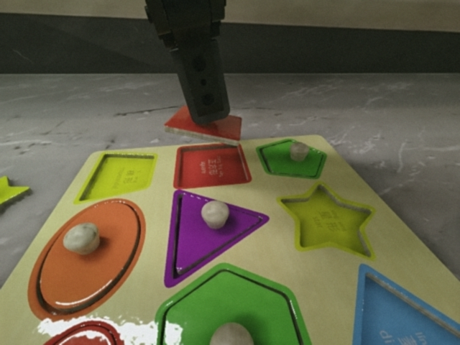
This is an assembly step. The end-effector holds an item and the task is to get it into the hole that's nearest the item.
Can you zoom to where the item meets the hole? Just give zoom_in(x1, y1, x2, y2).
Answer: zoom_in(170, 60, 320, 210)
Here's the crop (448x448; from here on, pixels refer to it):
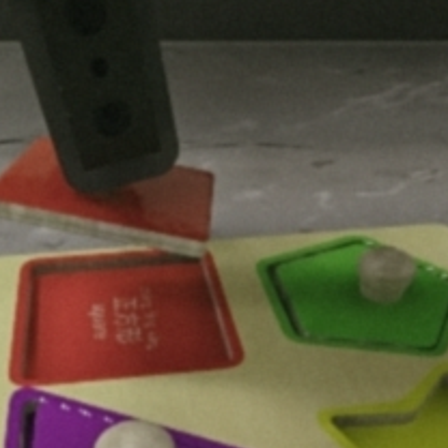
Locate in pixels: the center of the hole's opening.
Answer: (122,306)
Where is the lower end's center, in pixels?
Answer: (111,198)
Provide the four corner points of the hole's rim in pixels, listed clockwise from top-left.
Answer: (29,263), (202,250), (236,360), (18,380)
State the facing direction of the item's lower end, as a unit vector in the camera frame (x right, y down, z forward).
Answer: [-0.18, 0.83, 0.53]
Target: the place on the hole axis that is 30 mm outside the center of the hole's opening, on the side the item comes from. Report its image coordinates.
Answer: (113,187)
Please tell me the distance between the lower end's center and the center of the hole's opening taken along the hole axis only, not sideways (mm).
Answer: 26.4
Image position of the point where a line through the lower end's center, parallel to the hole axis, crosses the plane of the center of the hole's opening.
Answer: (119,301)
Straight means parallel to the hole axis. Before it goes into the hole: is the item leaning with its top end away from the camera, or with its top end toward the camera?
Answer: away
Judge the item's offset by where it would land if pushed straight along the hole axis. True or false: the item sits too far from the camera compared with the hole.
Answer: True
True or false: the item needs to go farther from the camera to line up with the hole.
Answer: False
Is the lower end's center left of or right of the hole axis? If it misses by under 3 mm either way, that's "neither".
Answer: neither
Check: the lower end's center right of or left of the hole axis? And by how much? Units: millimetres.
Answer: 0.6 mm left
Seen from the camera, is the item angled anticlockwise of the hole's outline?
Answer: No
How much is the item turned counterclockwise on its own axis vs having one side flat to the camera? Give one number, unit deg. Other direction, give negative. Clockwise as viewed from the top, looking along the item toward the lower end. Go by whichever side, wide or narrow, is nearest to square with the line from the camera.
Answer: -6.9
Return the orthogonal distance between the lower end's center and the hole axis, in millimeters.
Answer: 2.4
